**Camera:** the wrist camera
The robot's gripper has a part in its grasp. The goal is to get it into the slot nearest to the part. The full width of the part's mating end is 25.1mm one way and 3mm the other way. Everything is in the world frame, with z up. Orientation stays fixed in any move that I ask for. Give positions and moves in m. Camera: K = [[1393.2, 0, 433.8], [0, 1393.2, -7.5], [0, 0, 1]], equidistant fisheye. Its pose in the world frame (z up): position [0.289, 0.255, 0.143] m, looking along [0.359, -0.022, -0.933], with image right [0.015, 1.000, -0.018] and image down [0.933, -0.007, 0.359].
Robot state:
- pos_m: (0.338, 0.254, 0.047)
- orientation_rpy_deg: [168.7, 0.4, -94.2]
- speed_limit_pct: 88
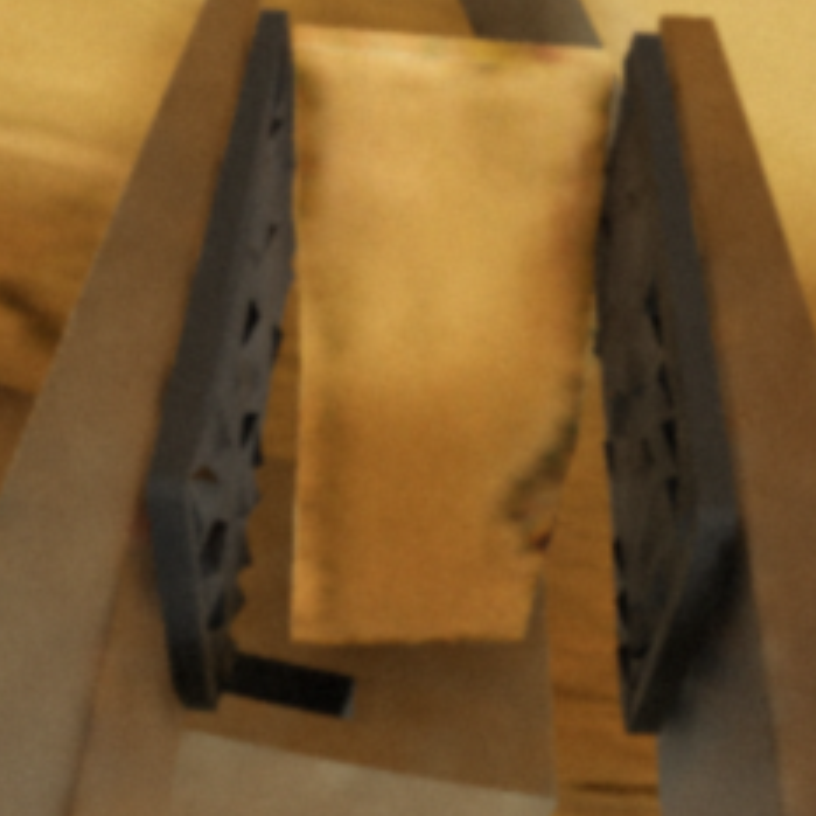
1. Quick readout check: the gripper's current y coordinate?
0.254 m
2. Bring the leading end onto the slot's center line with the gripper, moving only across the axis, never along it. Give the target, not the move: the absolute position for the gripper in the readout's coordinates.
(0.333, 0.238, 0.047)
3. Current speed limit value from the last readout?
88%
